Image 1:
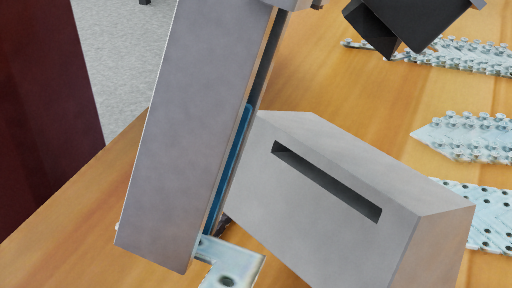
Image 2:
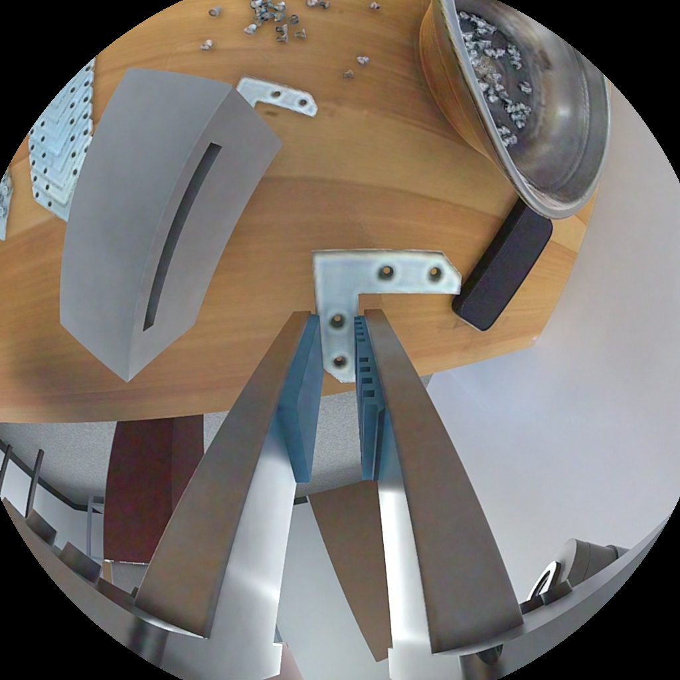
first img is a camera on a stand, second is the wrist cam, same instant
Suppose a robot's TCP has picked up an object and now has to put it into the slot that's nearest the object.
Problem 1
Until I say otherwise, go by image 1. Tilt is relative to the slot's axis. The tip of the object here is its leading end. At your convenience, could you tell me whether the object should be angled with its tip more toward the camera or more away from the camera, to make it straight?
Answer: Away
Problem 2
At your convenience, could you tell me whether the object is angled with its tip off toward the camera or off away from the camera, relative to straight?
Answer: Toward
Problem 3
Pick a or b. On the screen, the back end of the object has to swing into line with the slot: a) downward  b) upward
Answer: a
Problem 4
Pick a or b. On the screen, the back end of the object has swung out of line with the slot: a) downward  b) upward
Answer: b
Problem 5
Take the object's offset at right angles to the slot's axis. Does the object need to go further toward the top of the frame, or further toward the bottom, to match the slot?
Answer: Further toward the top
